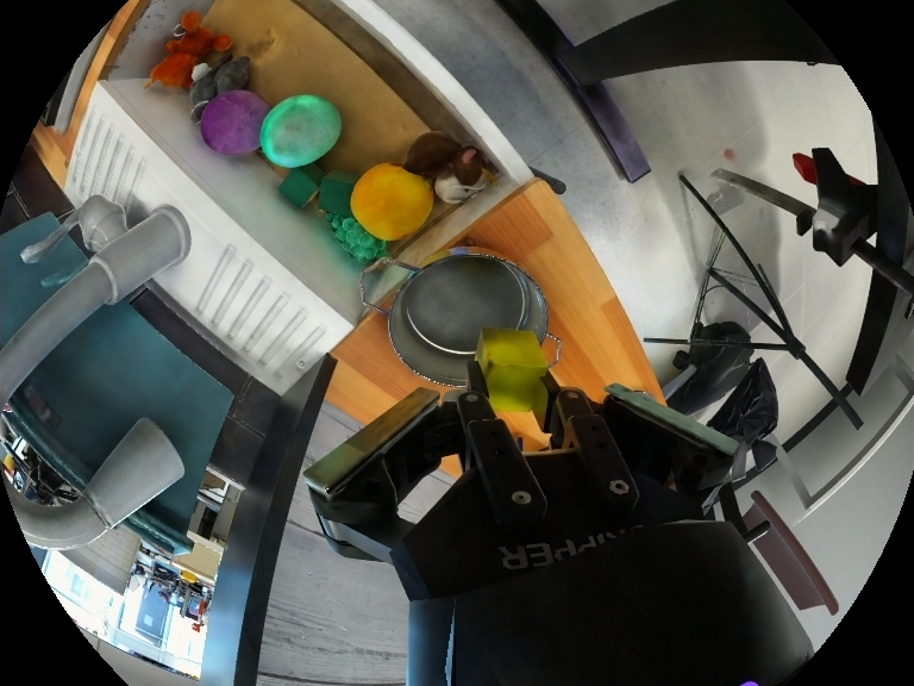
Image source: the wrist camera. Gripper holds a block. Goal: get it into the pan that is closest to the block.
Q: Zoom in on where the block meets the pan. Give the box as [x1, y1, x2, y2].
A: [360, 110, 700, 450]
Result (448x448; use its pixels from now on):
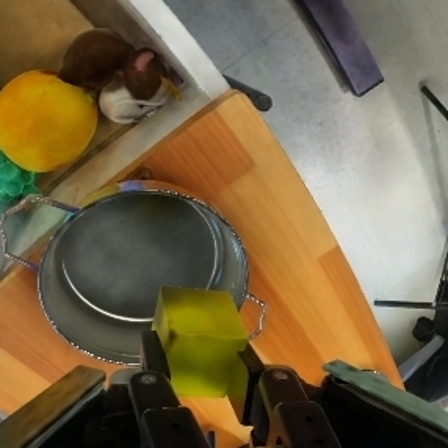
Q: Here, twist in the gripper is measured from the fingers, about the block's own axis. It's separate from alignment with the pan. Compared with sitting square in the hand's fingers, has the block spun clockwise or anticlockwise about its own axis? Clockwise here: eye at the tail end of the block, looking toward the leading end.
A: Clockwise
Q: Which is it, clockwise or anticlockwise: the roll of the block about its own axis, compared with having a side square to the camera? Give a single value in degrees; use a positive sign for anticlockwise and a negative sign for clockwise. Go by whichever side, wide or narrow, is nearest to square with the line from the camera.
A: -24
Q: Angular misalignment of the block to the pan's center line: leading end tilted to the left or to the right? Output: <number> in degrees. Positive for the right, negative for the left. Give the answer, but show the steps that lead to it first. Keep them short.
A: Leading end at (187, 319)
20 mm back along its center line: (196, 352)
If it were straight, that would be at (195, 353)
The difference has a component of 0.5 px to the right
At about 2.7 px/mm, that's 0.5 / 2.7 = 0.2 mm
Its tail end leans asin(0.2 / 20) = 1° that way, so its leading end points to the left
Answer: -1
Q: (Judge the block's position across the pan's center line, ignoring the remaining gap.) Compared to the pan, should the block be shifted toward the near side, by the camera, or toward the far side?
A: Toward the far side, 2.4 mm.
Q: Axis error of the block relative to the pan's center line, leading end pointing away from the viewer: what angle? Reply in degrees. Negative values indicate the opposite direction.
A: 1
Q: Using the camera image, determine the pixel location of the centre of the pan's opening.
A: (144, 290)
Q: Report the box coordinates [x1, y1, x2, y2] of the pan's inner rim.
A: [41, 194, 245, 363]
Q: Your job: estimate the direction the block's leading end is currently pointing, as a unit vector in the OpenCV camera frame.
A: [-0.05, -0.59, 0.81]
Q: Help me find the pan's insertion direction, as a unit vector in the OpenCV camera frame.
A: [-0.04, -0.60, 0.80]
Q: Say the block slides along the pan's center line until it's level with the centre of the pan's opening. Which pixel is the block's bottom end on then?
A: (178, 279)
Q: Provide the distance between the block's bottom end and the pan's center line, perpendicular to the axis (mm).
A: 16.1
